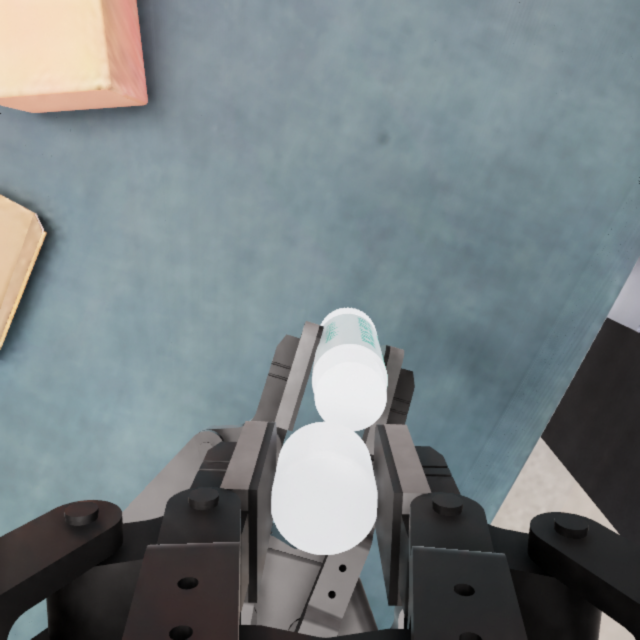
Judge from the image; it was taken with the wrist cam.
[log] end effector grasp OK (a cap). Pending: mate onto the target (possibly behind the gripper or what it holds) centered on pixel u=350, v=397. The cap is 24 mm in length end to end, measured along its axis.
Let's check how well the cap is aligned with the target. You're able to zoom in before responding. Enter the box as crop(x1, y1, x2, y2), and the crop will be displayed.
crop(220, 320, 460, 560)
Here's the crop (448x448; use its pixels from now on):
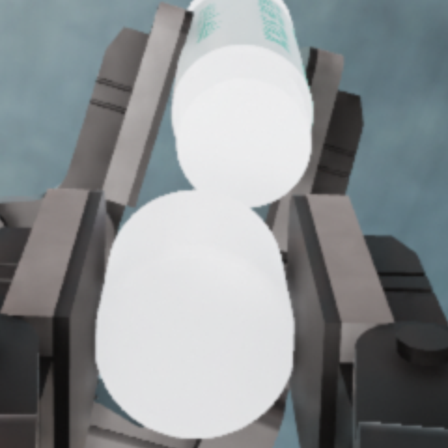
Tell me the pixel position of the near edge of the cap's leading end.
(194, 189)
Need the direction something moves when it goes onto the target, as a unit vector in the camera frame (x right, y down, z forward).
[0.03, -0.19, 0.98]
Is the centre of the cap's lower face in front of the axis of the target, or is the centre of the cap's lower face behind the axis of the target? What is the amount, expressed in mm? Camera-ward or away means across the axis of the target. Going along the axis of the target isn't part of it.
behind, 11.0 mm
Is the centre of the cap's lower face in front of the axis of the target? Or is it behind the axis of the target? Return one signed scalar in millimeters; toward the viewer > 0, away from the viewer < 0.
-11.0
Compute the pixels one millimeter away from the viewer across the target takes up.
6.4
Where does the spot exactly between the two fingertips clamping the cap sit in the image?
(195, 290)
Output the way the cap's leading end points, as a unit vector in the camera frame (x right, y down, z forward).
[0.01, -0.13, 0.99]
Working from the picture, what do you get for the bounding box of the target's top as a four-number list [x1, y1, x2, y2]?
[175, 79, 311, 208]
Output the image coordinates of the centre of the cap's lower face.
(195, 274)
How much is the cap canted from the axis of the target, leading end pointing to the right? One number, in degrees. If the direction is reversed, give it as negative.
-1
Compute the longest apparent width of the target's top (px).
136 px
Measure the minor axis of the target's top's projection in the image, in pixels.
128 px
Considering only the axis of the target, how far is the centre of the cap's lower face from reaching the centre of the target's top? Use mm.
22.7 mm
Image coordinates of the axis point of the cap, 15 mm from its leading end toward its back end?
(195, 316)
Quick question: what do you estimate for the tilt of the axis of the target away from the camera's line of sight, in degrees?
18°
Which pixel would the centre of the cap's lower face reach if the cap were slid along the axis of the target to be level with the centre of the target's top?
(198, 214)
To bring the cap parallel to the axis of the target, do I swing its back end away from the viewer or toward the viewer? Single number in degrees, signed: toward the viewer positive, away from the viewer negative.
-4
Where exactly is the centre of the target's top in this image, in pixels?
(243, 144)
